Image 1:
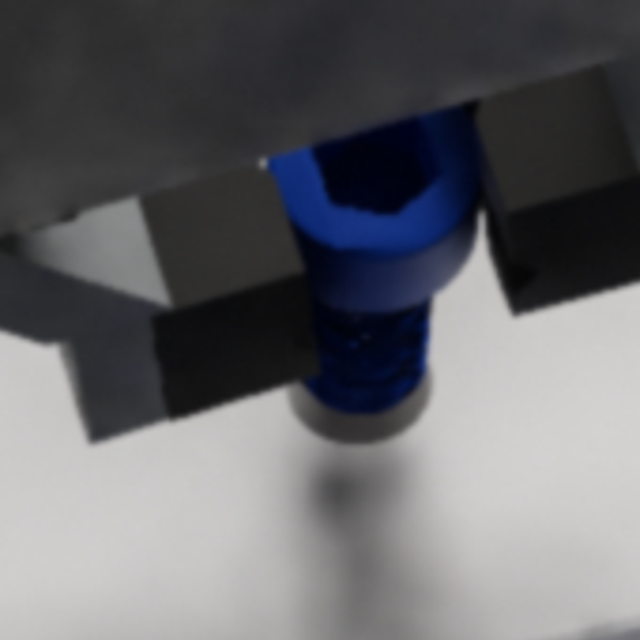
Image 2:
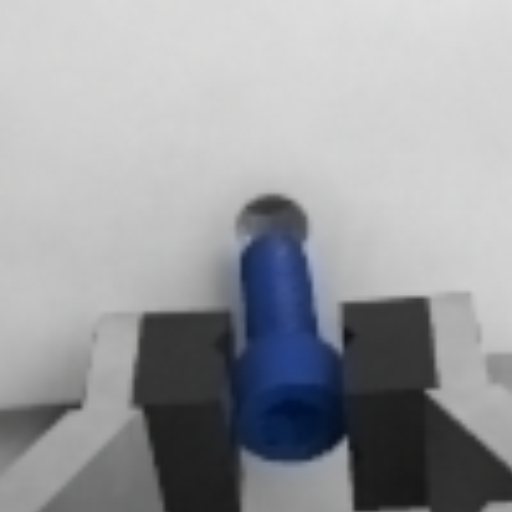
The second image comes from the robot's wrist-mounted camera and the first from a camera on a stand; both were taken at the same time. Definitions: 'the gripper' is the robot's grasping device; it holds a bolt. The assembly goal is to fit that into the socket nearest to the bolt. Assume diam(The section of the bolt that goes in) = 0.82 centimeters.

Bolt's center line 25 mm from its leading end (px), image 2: (291, 405)
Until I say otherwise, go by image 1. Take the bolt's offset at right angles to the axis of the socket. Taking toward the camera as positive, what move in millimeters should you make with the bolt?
-1.6 mm
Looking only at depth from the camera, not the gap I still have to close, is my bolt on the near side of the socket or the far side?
It's on the near side.
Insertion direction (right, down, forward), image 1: [0.01, 0.55, 0.83]
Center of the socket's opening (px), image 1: (358, 384)
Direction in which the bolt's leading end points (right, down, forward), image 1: [-0.05, 0.37, 0.93]
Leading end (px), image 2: (273, 259)
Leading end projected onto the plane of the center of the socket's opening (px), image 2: (271, 241)
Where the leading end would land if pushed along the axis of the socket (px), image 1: (363, 404)
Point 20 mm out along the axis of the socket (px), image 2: (281, 308)
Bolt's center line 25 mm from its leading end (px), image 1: (374, 181)
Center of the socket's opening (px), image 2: (271, 230)
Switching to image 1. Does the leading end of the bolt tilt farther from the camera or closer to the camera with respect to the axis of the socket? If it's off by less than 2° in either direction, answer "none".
Farther
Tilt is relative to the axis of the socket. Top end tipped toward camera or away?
toward
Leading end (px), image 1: (361, 358)
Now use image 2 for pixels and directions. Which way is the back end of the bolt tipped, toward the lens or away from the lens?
Away from the lens
